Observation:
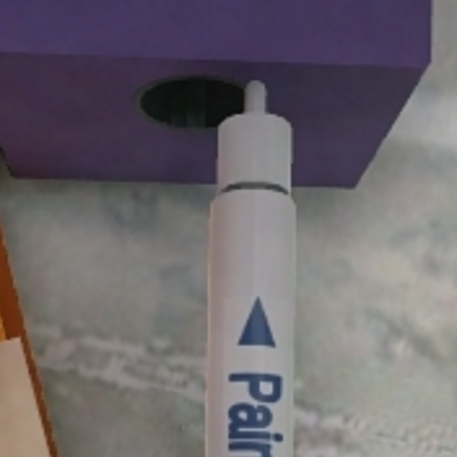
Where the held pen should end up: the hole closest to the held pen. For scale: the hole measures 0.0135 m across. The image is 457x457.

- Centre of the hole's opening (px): (197, 105)
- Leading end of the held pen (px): (255, 81)
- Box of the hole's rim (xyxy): [140, 78, 255, 128]
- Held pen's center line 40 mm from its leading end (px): (249, 443)
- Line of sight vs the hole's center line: 67 degrees
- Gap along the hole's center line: 0.9 mm
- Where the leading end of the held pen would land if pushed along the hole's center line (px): (255, 73)

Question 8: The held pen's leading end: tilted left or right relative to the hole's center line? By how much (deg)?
0 degrees

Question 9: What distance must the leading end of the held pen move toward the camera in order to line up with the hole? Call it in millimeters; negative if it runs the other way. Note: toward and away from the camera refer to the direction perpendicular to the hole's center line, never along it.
-8.1

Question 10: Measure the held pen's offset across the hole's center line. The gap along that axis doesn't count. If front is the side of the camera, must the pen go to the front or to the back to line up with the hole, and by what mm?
To the back, 8.1 mm.

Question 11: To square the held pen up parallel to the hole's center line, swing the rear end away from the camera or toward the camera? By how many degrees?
Away, 5 degrees
